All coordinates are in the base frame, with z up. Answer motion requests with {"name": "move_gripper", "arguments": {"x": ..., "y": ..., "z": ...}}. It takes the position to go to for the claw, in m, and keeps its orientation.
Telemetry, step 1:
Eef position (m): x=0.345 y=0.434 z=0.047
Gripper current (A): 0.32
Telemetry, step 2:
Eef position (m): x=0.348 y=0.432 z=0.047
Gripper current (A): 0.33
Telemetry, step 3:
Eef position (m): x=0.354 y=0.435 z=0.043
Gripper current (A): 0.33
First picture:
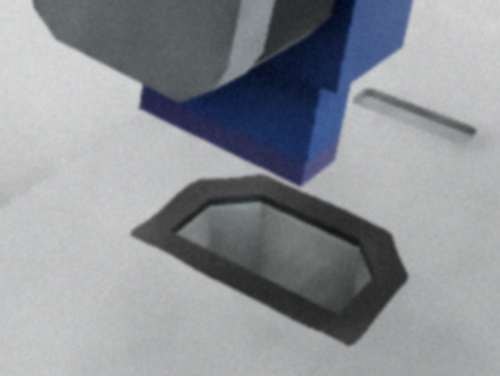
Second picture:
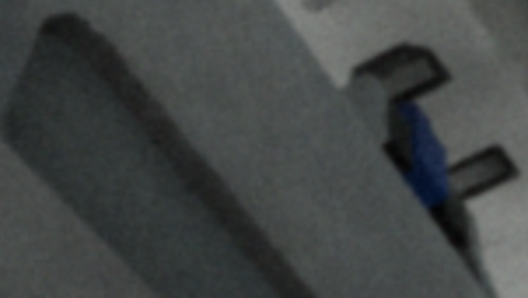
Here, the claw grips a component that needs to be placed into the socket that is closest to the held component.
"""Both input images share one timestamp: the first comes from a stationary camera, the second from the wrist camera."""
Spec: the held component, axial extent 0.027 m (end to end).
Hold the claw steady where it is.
{"name": "move_gripper", "arguments": {"x": 0.354, "y": 0.435, "z": 0.043}}
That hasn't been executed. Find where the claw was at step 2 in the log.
x=0.348 y=0.432 z=0.047
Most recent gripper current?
0.33 A
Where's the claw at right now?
x=0.354 y=0.435 z=0.043
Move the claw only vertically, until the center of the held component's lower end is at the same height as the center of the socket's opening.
{"name": "move_gripper", "arguments": {"x": 0.354, "y": 0.435, "z": 0.030}}
